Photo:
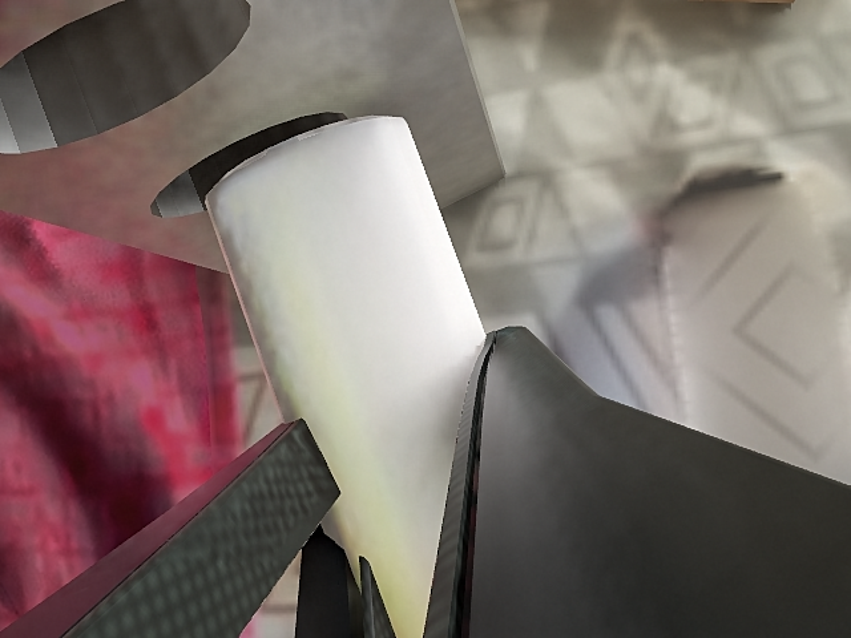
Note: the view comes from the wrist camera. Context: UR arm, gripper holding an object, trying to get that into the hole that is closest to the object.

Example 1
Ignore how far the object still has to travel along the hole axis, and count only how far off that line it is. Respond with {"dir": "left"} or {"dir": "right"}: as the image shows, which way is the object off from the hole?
{"dir": "right"}

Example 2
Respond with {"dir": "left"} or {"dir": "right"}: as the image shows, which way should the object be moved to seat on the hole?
{"dir": "left"}

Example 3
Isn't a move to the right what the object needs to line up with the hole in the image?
No

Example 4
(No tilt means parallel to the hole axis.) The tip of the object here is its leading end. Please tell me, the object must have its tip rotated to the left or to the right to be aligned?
To the left.

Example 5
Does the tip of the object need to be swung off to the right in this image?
No.

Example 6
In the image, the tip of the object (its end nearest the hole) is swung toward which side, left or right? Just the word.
right

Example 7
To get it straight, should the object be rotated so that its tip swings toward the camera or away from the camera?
Away from the camera

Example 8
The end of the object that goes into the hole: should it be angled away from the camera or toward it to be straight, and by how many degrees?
Away from the camera, 5°

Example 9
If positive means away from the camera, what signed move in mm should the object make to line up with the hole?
+4 mm

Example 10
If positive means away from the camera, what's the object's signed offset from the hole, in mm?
-4 mm
